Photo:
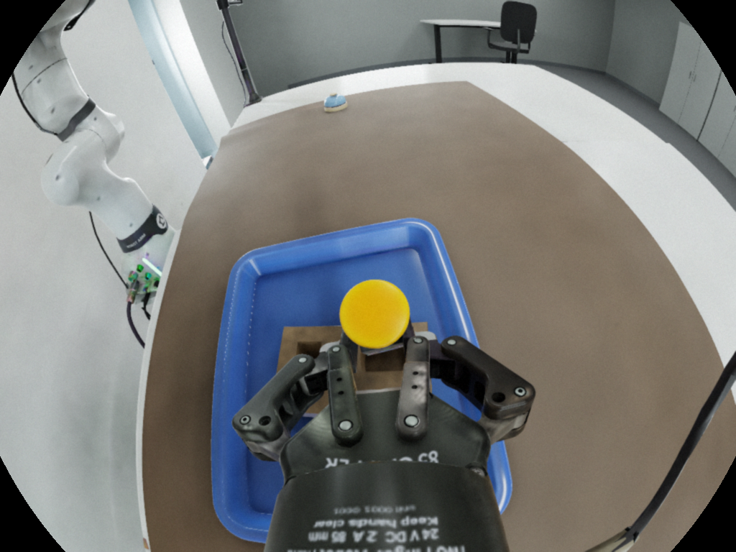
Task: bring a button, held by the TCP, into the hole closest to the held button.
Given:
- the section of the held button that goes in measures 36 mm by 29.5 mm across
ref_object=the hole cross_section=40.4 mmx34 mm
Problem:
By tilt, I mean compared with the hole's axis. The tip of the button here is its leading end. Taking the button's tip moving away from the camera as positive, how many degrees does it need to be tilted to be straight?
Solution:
-15°
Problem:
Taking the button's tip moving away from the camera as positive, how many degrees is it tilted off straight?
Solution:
15°
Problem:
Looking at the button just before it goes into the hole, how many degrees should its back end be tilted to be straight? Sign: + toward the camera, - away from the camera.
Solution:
-15°
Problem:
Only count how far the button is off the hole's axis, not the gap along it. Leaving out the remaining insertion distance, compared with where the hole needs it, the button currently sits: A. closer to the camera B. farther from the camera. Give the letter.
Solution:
B
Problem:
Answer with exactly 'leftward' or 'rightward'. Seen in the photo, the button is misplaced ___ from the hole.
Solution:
rightward
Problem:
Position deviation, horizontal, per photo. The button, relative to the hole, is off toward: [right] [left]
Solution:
Right
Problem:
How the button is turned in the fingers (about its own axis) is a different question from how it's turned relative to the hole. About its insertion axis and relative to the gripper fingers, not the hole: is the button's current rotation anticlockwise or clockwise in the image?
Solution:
anticlockwise
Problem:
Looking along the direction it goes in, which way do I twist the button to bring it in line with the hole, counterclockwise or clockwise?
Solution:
Twist it 13° clockwise.
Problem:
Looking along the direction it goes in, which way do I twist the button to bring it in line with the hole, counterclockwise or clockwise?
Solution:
Twist it 13° clockwise.
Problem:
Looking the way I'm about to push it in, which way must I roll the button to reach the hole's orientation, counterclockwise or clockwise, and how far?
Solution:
Clockwise, 13°.
